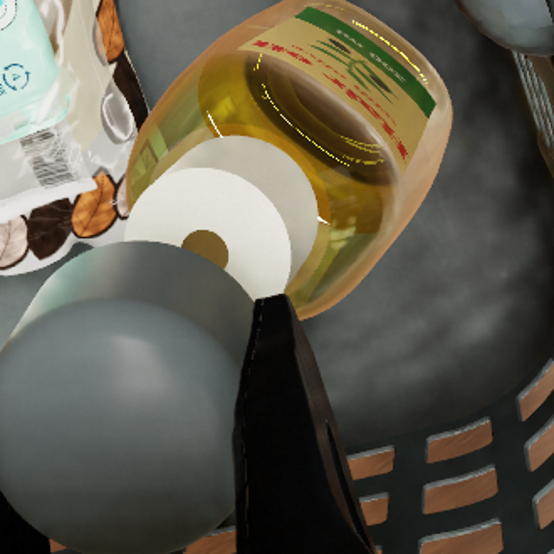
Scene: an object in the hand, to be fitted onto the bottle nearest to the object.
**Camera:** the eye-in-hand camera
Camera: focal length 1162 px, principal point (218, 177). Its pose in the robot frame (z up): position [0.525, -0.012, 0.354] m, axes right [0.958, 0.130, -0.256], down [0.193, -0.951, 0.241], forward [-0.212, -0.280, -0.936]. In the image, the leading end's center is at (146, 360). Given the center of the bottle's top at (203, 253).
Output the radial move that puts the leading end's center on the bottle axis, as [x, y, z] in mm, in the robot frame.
[-1.8, 4.1, 0.0]
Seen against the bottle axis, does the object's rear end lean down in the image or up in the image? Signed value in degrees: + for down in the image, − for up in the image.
1
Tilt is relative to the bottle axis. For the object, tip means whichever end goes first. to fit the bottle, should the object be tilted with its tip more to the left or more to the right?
right
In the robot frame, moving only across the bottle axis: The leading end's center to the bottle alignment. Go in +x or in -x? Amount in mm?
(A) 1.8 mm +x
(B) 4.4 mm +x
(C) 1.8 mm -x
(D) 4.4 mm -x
C
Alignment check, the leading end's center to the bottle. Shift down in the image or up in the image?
Up
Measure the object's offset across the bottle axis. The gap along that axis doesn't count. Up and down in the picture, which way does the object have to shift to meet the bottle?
Up
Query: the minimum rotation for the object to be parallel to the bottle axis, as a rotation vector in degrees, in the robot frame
[0, -9, 0]
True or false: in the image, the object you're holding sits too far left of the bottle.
False
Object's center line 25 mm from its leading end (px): (109, 453)
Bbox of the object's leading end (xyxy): [21, 240, 272, 475]
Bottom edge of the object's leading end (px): (148, 475)
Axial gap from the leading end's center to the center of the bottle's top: 33.3 mm
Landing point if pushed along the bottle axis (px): (211, 280)
